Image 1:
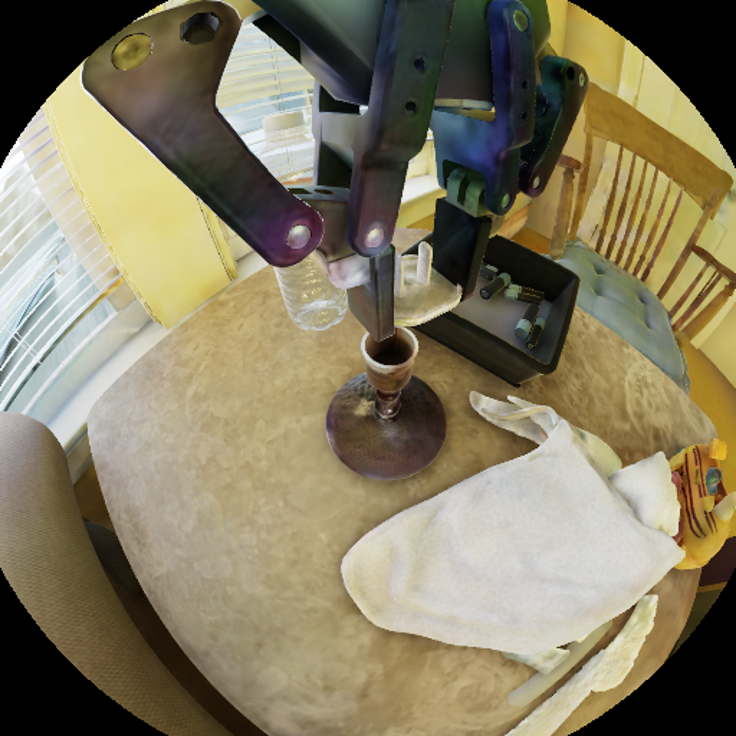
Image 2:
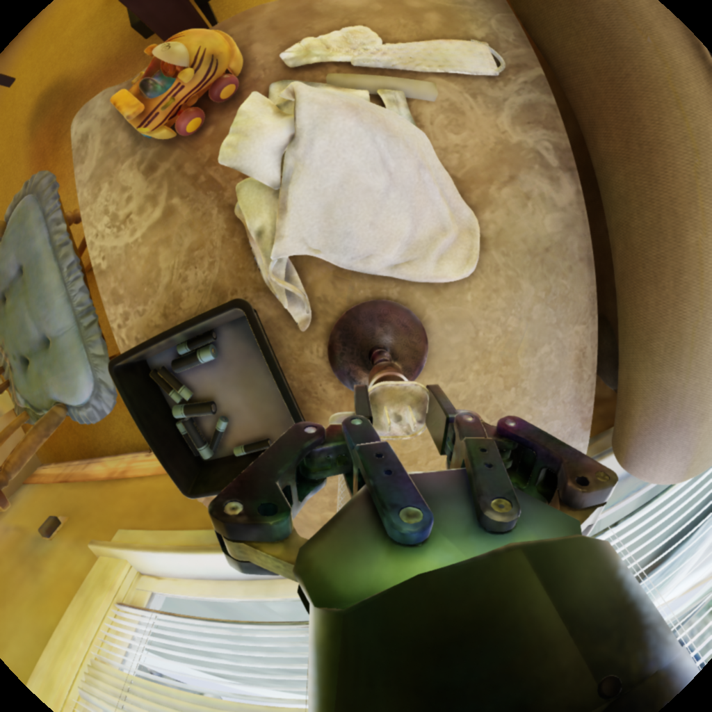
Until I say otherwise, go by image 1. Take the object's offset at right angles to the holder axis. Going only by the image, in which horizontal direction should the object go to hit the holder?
Leftward

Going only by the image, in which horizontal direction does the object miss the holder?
Rightward

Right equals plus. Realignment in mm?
-7 mm

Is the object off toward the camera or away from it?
toward
